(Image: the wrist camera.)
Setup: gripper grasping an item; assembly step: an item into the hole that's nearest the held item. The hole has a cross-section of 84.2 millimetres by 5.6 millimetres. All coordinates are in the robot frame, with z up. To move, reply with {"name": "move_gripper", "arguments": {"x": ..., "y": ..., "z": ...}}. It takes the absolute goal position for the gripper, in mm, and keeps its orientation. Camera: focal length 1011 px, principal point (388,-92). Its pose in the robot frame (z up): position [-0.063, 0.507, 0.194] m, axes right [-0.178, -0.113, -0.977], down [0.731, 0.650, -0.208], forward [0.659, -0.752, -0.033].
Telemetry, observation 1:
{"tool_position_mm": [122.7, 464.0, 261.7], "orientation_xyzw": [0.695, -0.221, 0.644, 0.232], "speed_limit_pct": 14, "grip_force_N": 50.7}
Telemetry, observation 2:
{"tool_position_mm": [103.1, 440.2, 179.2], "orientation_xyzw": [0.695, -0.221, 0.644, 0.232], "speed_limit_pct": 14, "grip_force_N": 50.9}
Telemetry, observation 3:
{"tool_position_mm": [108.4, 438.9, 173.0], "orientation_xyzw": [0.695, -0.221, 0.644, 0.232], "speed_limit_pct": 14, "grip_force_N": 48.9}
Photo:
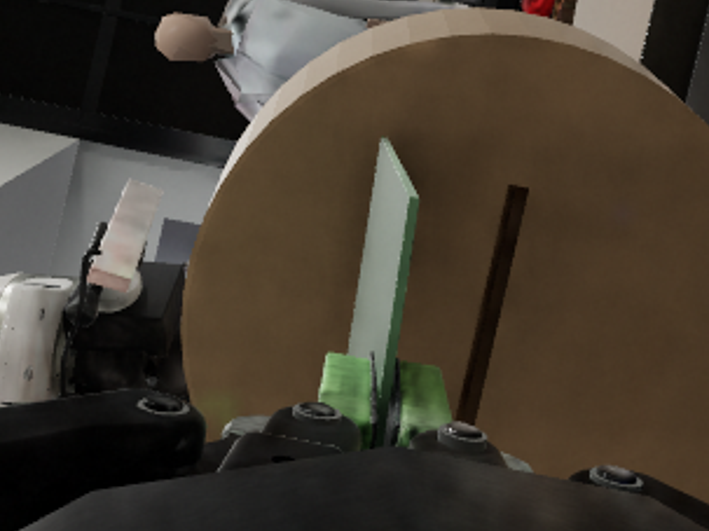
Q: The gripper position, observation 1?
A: [122.7, 464.0, 261.7]
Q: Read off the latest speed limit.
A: 14%
